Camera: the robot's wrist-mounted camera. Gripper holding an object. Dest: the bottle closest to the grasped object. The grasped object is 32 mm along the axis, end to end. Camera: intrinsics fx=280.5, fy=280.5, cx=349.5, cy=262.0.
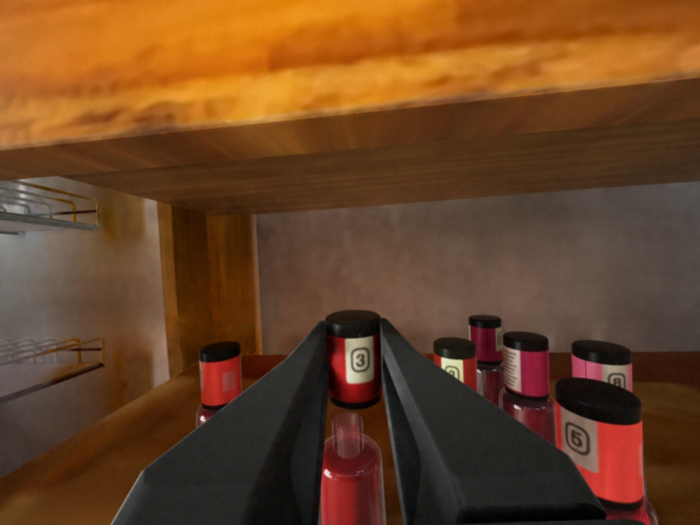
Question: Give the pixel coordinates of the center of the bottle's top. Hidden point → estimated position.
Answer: (347,420)
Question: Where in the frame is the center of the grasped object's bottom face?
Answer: (355,393)
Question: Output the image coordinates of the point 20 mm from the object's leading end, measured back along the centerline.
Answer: (353,344)
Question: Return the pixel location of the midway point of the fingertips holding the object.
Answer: (353,331)
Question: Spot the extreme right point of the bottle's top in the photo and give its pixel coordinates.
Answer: (362,419)
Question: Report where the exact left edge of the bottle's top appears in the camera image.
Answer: (331,420)
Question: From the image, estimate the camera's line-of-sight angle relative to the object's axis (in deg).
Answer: 61
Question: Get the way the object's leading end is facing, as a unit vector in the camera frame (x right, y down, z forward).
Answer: [0.03, 1.00, 0.06]
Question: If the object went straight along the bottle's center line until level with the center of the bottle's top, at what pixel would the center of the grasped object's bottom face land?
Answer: (357,429)
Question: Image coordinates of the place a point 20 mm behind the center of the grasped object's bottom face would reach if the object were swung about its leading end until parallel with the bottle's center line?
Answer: (353,344)
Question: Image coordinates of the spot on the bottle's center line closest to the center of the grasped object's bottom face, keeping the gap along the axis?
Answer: (345,386)
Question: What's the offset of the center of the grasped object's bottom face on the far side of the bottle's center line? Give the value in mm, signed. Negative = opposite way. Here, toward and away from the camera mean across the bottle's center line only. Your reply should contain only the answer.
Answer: -6.8
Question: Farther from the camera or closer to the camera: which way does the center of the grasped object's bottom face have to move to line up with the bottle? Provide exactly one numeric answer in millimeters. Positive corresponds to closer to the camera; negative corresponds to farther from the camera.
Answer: -6.8
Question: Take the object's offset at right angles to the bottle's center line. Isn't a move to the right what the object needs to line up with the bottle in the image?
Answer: No
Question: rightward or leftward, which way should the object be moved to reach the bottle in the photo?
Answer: leftward
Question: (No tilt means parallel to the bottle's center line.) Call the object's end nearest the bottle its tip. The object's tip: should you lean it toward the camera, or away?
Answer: toward
